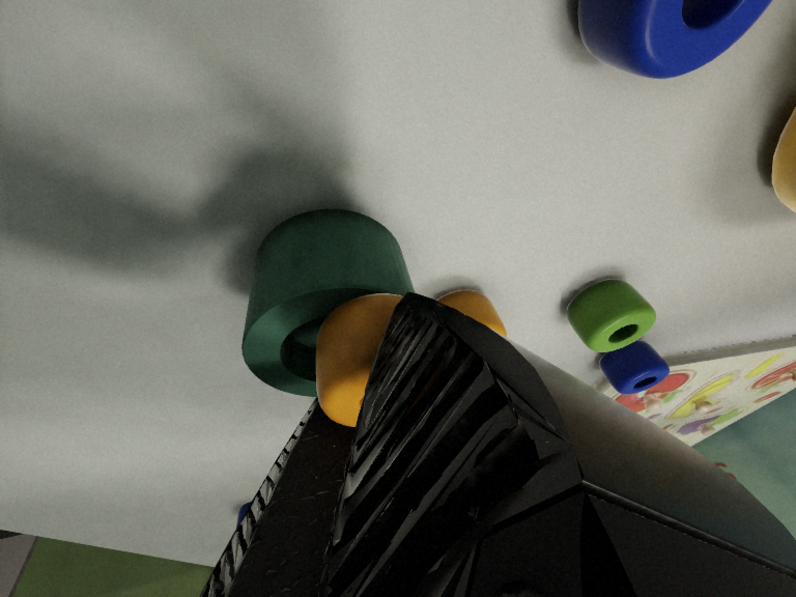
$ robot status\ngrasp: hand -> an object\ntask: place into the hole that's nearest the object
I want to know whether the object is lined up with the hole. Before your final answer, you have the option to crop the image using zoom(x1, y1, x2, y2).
zoom(230, 150, 590, 510)
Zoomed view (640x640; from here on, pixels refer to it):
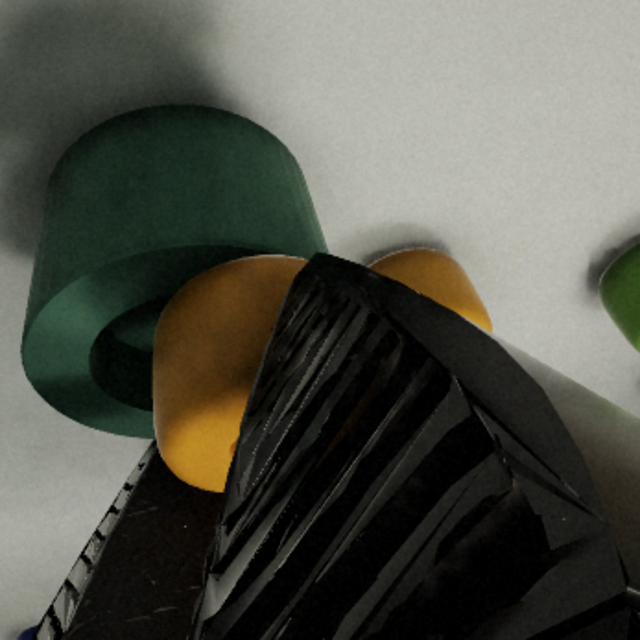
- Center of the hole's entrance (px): (195, 359)
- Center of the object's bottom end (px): (257, 318)
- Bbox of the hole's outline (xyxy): [89, 291, 295, 413]
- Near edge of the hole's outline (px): (181, 292)
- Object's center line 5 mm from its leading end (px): (263, 348)
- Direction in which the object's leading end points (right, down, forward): [-0.18, -0.72, 0.67]
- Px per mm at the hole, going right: 7.1
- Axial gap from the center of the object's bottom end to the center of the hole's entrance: 0.0002 m
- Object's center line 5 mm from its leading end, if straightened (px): (263, 347)
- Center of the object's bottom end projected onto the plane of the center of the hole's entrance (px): (257, 317)
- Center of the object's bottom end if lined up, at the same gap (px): (195, 360)
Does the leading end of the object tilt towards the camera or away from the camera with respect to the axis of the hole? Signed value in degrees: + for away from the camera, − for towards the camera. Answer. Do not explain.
-0.6
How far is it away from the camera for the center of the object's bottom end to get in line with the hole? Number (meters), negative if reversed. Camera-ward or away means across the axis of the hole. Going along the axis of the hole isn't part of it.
0.0075
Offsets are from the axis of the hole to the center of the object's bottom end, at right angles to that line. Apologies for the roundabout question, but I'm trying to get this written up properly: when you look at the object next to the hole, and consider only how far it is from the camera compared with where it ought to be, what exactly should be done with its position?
Move it farther from the camera
